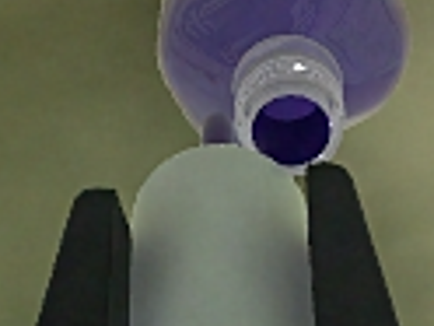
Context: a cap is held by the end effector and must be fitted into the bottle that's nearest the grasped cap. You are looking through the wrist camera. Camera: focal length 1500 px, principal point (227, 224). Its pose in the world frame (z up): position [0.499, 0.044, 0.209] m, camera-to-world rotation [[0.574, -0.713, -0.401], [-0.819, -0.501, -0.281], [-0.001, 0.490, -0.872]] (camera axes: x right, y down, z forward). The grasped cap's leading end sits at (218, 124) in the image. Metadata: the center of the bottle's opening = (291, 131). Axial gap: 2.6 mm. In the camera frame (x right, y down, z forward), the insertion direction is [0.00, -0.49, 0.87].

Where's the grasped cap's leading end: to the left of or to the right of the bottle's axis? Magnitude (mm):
8.4 mm left

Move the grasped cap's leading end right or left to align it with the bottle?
right
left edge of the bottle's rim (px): (252, 133)

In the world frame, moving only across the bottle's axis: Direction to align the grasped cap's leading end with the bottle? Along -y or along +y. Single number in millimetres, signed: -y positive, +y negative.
+8.2

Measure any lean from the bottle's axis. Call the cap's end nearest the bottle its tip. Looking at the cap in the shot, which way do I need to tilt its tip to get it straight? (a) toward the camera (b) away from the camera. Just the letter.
a

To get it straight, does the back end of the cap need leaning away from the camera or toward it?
Away from the camera

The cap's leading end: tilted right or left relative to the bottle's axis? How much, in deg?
1° left
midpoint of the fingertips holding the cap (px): (214, 198)

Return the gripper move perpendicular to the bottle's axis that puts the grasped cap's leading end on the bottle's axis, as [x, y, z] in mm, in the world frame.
[3.2, -8.2, 0.0]

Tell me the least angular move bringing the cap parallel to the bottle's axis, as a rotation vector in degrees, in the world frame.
[2, -4, 0]
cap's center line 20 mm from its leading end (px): (219, 194)

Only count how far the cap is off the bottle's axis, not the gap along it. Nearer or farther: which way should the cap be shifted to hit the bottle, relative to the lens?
Farther

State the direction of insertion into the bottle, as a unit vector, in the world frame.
[0.00, 0.00, -1.00]
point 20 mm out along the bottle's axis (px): (298, 215)
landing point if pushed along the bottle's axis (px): (218, 115)
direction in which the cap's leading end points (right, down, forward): [-0.01, -0.41, 0.91]

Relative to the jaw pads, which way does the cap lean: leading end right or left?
left
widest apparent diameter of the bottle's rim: 77 px
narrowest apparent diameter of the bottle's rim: 69 px
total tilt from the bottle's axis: 5°
